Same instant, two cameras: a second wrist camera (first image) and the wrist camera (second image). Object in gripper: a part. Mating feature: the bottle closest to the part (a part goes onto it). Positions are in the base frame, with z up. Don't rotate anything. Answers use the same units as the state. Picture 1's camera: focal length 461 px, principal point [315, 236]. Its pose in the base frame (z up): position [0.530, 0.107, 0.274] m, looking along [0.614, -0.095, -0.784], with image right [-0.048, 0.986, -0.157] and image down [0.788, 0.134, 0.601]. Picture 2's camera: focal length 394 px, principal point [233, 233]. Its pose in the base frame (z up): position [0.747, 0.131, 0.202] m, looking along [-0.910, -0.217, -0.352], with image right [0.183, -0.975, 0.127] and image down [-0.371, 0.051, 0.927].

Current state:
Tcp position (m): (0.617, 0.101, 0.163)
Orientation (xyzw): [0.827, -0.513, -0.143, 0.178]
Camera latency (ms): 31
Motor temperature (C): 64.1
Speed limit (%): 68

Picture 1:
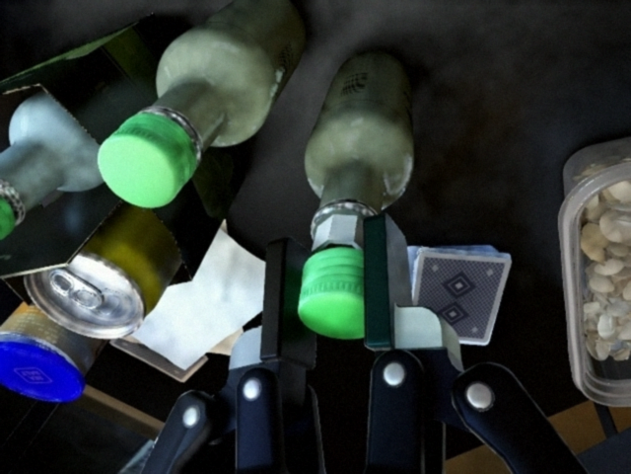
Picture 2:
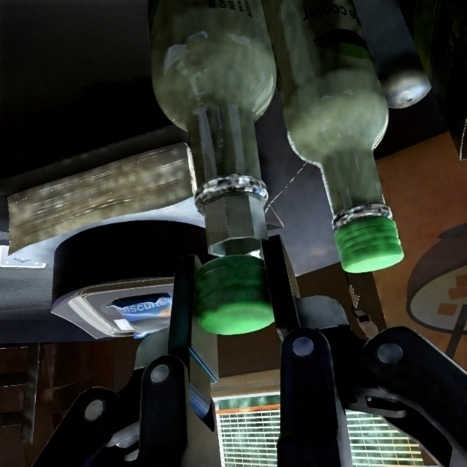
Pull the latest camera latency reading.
31 ms
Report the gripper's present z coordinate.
0.163
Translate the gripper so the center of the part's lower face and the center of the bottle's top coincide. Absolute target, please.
(0.621, 0.099, 0.156)
